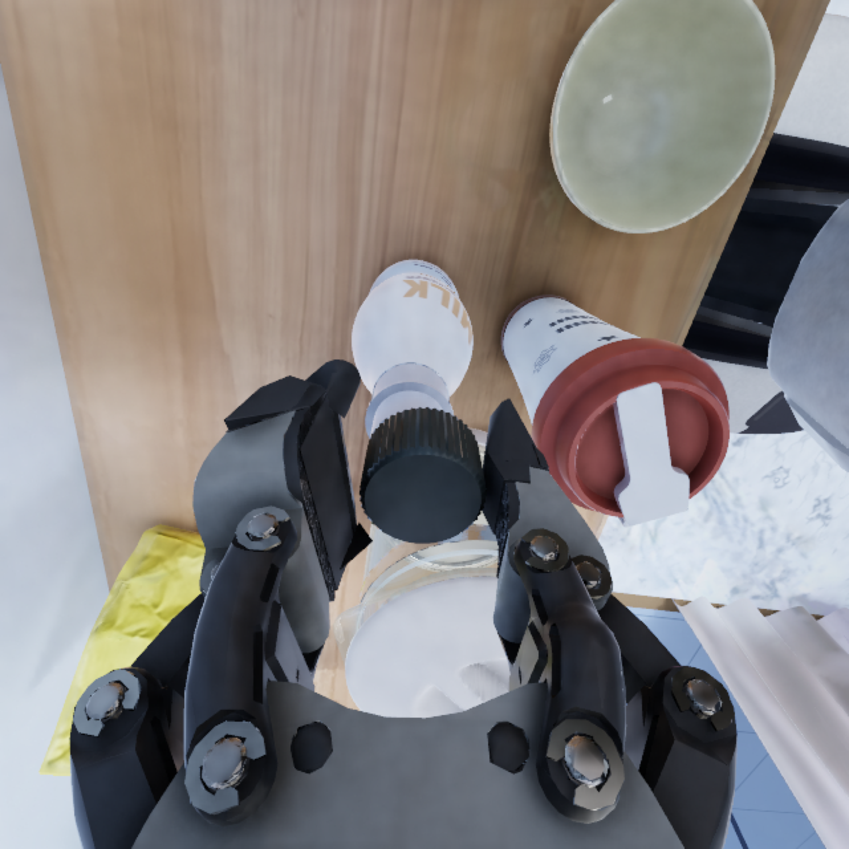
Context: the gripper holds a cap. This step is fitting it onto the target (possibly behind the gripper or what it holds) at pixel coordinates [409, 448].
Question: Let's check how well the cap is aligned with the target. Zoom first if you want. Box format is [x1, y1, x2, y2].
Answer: [330, 330, 570, 570]
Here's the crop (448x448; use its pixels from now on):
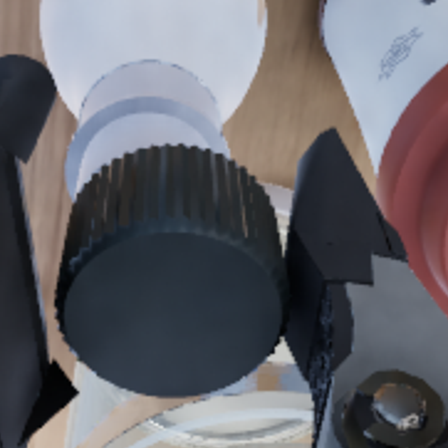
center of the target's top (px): (147, 220)
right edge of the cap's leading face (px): (277, 234)
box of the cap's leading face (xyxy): [68, 142, 277, 313]
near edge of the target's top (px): (147, 152)
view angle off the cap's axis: 36 deg
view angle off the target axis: 30 deg
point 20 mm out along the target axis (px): (144, 286)
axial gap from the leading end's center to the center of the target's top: 18 mm
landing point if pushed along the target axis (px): (171, 179)
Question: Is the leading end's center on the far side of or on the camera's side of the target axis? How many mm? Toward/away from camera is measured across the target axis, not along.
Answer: camera's side, 8 mm
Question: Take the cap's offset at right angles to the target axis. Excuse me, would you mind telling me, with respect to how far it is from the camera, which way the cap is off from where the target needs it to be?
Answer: Too near the camera
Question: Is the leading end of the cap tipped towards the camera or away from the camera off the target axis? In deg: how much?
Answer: towards, 5 deg
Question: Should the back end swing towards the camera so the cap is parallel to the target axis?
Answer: yes
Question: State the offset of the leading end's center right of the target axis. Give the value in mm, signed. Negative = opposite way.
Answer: +4
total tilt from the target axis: 5 deg
